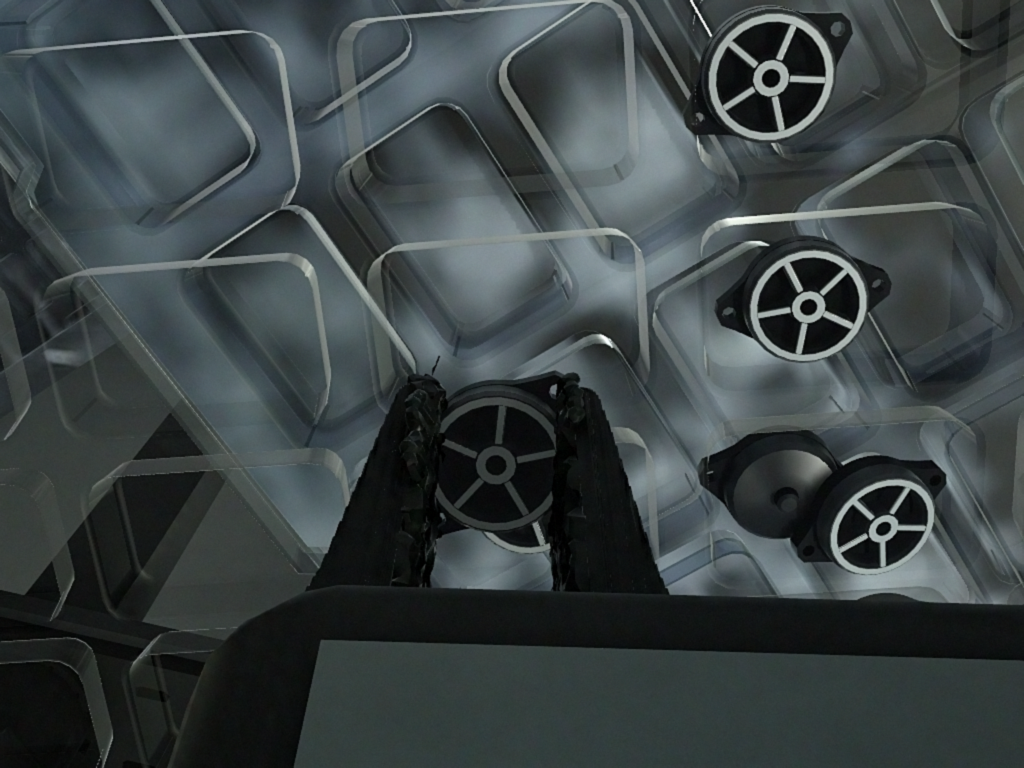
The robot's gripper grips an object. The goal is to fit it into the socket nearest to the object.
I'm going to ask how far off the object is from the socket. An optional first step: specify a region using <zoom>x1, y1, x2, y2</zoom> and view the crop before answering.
<zoom>300, 90, 790, 580</zoom>
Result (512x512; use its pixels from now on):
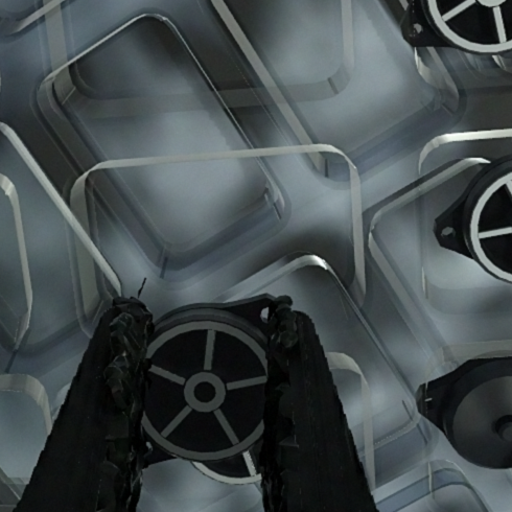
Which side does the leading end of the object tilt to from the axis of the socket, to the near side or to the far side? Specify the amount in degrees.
7.9 degrees to the far side
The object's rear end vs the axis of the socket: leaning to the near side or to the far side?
Near side
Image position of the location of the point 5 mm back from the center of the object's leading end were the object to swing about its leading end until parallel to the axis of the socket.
(204, 393)
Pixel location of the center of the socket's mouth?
(218, 249)
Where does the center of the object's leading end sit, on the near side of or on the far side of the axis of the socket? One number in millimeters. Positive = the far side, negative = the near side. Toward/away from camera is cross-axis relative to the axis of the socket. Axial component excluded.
8
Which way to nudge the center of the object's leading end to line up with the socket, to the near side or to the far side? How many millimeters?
8 mm to the near side
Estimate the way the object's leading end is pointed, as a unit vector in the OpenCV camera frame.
[0.02, -0.22, 0.98]
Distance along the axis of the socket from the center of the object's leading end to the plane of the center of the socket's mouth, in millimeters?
28 mm
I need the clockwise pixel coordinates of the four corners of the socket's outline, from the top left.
(62, 171), (360, 147), (369, 325), (85, 345)
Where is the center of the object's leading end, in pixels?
(206, 376)
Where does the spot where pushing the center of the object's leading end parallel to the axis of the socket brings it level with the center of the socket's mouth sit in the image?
(214, 298)
